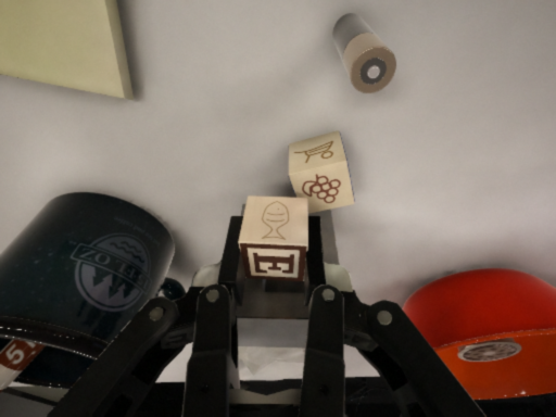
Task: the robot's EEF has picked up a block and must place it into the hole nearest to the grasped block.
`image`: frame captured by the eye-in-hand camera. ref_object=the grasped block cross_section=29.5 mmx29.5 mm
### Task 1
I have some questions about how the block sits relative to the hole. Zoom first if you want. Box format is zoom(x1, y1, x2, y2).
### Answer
zoom(180, 180, 350, 350)
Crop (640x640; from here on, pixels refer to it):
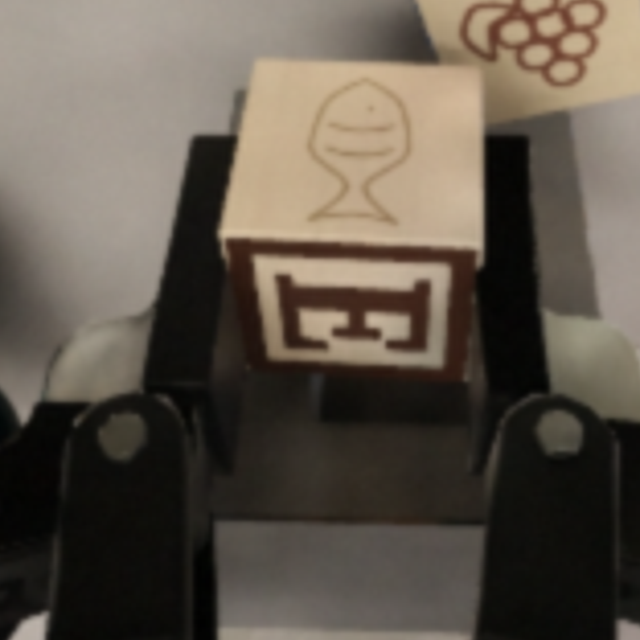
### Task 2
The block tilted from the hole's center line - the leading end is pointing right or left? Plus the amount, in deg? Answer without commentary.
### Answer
left, 1°
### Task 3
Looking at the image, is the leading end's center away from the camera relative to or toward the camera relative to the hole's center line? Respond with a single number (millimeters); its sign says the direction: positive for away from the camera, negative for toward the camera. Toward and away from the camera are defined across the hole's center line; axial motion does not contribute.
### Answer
0
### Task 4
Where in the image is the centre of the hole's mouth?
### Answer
(420, 327)
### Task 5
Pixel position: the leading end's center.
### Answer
(363, 285)
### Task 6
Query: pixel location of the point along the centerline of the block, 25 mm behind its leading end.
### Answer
(360, 167)
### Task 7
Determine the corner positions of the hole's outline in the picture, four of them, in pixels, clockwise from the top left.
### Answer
(321, 242), (519, 245), (535, 426), (306, 422)
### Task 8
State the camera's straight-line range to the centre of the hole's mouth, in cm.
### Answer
15.8 cm
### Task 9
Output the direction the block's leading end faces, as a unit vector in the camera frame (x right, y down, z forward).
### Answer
[0.01, 0.70, 0.71]
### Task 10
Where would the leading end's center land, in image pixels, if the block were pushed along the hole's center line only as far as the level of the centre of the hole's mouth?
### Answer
(365, 331)
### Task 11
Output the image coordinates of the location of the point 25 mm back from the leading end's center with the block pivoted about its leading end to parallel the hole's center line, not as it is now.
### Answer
(357, 164)
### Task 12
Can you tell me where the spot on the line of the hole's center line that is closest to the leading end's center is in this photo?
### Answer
(421, 281)
